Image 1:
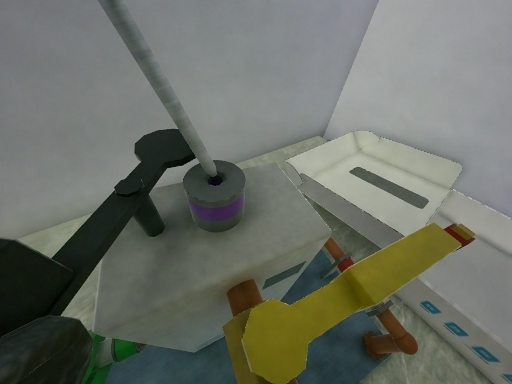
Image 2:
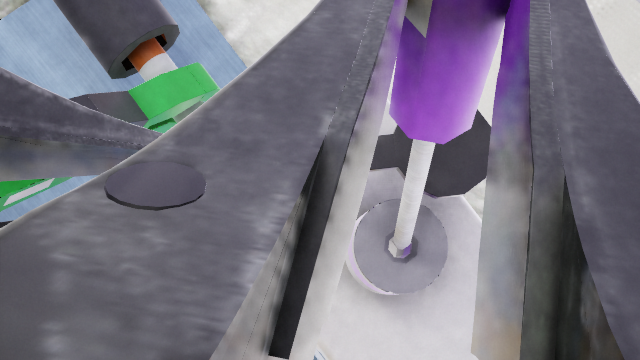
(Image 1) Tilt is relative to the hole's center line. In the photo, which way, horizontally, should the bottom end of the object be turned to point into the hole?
Left
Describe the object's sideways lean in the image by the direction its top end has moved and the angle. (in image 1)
Left, 20°
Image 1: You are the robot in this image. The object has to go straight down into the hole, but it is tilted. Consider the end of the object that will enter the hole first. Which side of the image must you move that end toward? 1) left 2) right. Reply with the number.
1
